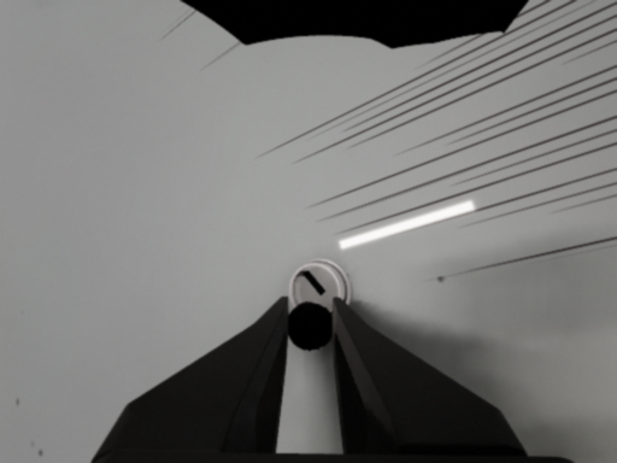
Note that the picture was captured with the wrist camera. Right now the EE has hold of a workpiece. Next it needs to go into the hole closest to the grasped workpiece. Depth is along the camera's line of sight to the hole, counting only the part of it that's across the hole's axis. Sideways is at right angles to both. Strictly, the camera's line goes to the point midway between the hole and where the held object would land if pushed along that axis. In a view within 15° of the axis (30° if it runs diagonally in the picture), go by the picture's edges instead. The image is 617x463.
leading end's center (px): (310,324)
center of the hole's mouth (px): (313,291)
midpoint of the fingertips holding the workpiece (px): (310,309)
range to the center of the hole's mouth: 13.1 cm
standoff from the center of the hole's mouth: 4.6 mm
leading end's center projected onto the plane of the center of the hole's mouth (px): (314,322)
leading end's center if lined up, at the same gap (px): (309,292)
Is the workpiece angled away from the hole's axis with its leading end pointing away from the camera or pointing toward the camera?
away
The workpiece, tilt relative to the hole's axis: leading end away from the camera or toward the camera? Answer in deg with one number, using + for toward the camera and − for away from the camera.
-24.8
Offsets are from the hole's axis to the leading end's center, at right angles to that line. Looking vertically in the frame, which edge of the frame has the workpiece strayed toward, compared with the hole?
The bottom edge
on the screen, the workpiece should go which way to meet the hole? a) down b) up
b
